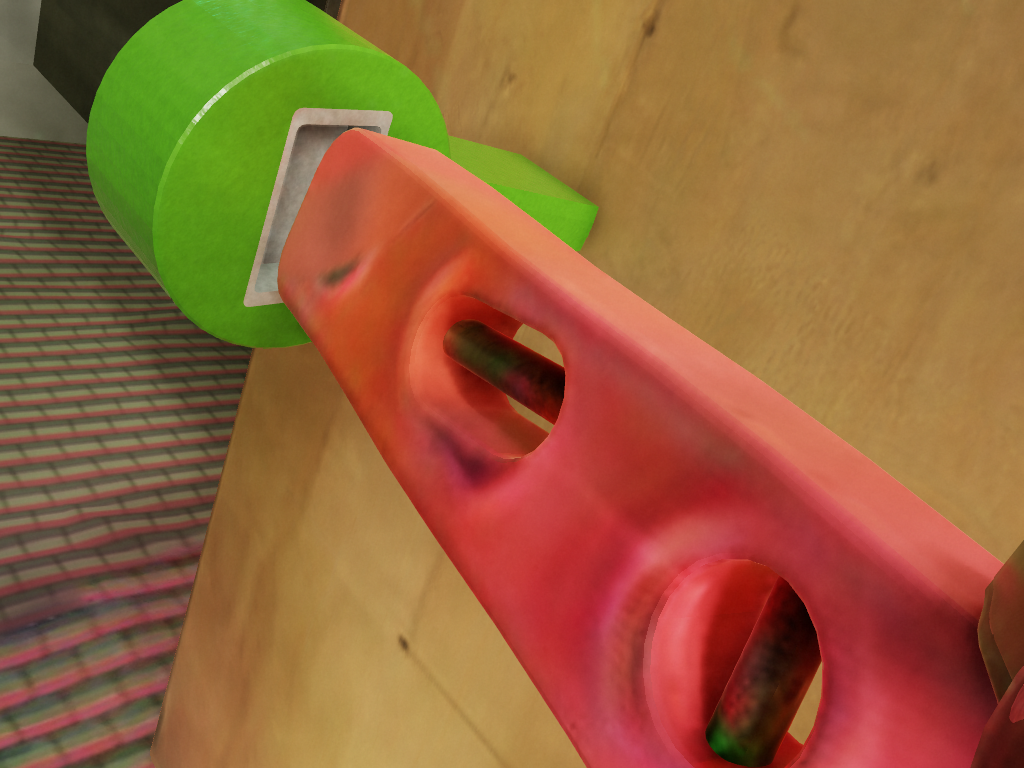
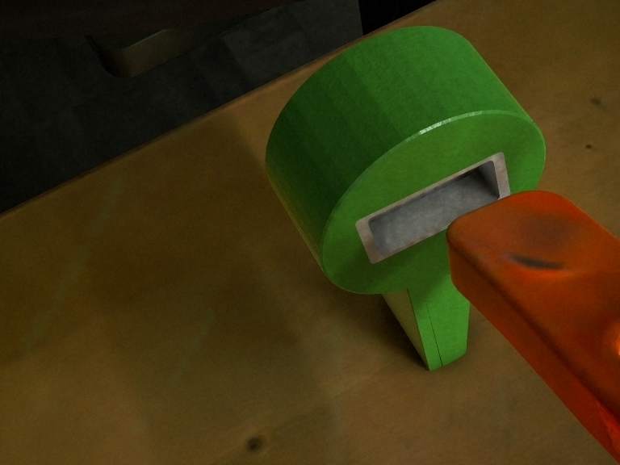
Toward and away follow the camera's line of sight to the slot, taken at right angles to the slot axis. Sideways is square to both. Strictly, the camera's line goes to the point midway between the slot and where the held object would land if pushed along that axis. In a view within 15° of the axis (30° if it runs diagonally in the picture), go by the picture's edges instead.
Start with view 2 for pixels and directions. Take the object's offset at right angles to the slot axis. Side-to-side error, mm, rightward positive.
9.8 mm
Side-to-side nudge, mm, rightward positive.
-9.8 mm
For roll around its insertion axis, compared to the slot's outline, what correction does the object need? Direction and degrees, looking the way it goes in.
Counterclockwise 10.3°
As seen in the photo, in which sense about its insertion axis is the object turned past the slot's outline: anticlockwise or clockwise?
clockwise
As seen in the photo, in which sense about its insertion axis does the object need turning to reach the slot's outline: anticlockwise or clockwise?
anticlockwise
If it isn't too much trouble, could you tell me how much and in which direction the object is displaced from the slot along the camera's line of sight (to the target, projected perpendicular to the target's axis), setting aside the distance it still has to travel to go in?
3.5 mm toward the camera
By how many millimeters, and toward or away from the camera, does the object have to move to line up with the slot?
3.5 mm away from the camera.
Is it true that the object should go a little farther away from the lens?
Yes
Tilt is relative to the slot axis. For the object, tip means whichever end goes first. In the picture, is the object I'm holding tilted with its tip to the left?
Yes
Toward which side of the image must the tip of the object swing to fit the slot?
Right
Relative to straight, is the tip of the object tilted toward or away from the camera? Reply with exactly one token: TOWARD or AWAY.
AWAY
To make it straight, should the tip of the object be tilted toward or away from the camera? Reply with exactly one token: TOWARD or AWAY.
TOWARD
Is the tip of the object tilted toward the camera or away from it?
away
